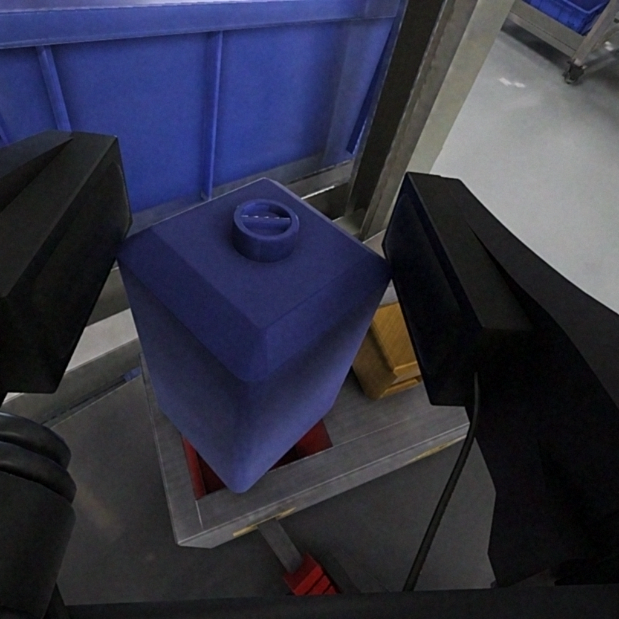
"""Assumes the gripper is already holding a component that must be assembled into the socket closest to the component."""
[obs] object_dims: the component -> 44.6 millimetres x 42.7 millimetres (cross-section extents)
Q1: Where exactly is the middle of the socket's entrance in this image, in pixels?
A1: (248, 408)
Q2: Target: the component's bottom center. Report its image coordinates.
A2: (247, 401)
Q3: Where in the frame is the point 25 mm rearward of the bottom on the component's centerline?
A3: (251, 363)
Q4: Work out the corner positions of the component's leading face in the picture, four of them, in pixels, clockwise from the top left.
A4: (152, 399), (254, 328), (336, 404), (237, 499)
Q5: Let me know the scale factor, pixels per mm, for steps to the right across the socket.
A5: 2.9
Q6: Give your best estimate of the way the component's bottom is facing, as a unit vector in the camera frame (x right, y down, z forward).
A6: [-0.16, 0.62, 0.76]
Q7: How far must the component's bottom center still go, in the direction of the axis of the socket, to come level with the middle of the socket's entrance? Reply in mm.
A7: 7 mm
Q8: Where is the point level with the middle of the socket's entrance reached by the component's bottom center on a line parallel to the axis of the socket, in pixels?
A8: (247, 408)
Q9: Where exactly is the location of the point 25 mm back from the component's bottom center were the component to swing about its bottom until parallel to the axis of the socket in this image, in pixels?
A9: (248, 374)
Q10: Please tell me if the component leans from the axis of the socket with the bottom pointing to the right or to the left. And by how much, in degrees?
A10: 1.2° left
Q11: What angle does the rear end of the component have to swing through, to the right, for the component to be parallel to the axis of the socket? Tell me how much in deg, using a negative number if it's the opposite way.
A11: -1.2
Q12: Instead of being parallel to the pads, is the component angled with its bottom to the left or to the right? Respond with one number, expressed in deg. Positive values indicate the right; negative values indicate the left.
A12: -0.4
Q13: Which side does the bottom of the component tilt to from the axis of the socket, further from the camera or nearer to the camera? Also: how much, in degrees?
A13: 8.1° nearer
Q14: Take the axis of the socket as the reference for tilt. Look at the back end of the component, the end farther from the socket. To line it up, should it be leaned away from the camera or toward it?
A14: Toward it
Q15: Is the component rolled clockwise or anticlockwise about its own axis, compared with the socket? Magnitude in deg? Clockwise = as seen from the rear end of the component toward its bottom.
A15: 24.1° anticlockwise
